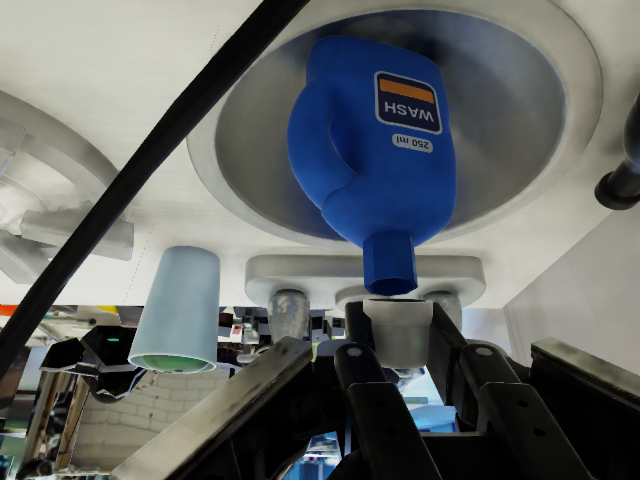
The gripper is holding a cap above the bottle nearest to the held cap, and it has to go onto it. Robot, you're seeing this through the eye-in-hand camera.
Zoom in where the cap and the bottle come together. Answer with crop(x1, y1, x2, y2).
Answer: crop(340, 250, 480, 390)
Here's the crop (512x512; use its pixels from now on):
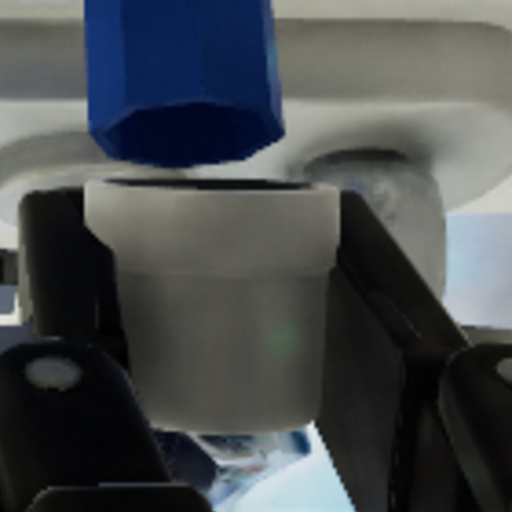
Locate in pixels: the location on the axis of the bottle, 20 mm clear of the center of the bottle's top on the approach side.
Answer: (201, 327)
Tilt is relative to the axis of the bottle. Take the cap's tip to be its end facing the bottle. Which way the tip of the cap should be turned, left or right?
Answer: It should be turned to the left.
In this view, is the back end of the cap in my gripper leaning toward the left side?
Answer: Yes
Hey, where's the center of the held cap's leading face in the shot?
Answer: (210, 183)
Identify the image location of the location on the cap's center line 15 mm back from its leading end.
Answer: (210, 333)
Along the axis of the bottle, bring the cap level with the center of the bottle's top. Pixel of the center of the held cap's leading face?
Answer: (206, 135)
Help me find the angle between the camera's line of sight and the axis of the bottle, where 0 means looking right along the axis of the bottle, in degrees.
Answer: 67.9
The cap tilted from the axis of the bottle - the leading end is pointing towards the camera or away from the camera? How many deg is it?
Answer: 23.5 degrees towards
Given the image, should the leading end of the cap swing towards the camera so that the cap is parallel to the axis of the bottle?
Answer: No
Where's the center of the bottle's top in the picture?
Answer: (186, 135)
